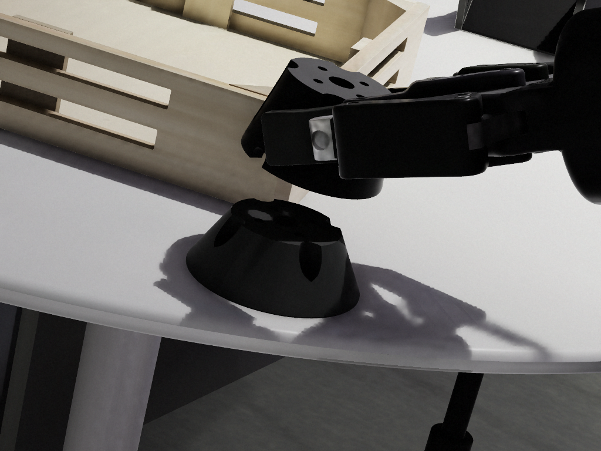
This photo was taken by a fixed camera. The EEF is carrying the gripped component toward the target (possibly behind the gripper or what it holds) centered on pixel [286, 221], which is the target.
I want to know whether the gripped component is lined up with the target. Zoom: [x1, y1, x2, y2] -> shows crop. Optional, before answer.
[170, 30, 440, 300]
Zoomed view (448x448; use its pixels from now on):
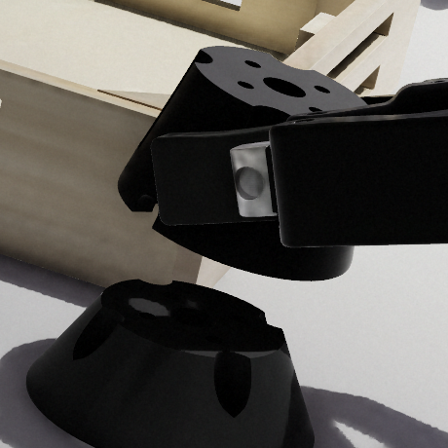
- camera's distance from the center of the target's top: 60.8 cm
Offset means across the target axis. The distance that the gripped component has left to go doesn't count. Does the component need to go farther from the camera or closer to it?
Closer to the camera, by 19.3 mm.
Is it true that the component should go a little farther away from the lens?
No
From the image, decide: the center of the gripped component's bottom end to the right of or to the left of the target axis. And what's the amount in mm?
4.4 mm right
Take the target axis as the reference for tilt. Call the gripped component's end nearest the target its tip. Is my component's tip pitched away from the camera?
Yes.
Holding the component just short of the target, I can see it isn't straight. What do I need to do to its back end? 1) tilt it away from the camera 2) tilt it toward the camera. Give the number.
1
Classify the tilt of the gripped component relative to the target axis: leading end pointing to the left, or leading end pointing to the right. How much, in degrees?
6 degrees left
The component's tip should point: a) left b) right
b
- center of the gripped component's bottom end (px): [235, 220]
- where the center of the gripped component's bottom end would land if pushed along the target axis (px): [216, 295]
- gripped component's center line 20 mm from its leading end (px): [261, 149]
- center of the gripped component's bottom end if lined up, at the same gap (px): [211, 240]
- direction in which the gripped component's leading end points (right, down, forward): [-0.32, 0.86, 0.39]
